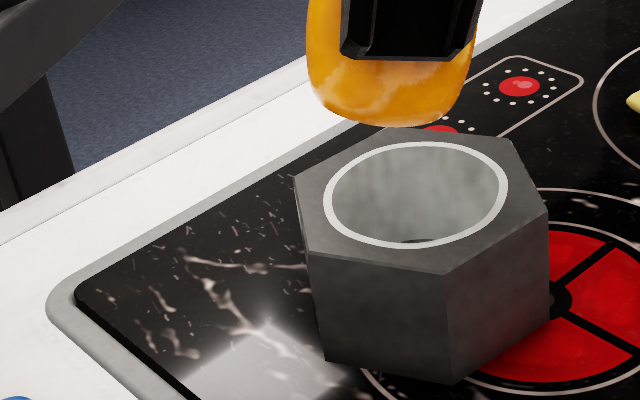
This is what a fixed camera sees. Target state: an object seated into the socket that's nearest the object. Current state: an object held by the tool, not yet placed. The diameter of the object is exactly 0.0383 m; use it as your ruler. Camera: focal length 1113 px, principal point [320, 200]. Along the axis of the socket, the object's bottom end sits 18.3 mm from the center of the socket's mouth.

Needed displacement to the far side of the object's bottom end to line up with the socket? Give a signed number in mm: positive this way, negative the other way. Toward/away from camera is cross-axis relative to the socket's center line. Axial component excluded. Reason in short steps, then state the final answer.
Bottom at [378, 105], socket at [414, 191]
Gap along the axis ≈ 18.3 mm
Pushed straight in, it lands at [385, 171]
Its miss has a component of 22.7 px to the far side
Scale that way ≈ 2.36 px/mm
Offset = 22.7 / 2.36 = 9.6 mm
=> -9.6
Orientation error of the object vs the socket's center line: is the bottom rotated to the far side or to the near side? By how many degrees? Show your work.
Bottom at [378, 105]
10 mm back along its center line: [385, 65]
If it were straight, that would be at [374, 67]
The difference has a component of 2.6 px to the far side
At about 2.09 px/mm, that's 2.6 / 2.09 = 1.2 mm
Its tail end leans asin(1.2 / 10) = 7° that way, so its bottom points to the near side
=> near side, 7°
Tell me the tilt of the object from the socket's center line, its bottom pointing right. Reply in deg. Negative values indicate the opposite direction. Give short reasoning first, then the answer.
Bottom at [378, 105]
10 mm back along its center line: [385, 65]
If it were straight, that would be at [374, 67]
The difference has a component of 10.9 px right
At about 4.43 px/mm, that's 10.9 / 4.43 = 2.5 mm
Its tail end leans asin(2.5 / 10) = 14° that way, so its bottom points left
=> -14
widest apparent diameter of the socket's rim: 168 px
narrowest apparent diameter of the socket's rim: 96 px
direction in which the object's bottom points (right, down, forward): [-0.12, 0.88, 0.46]
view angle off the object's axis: 68°
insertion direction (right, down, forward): [0.13, 0.82, 0.56]
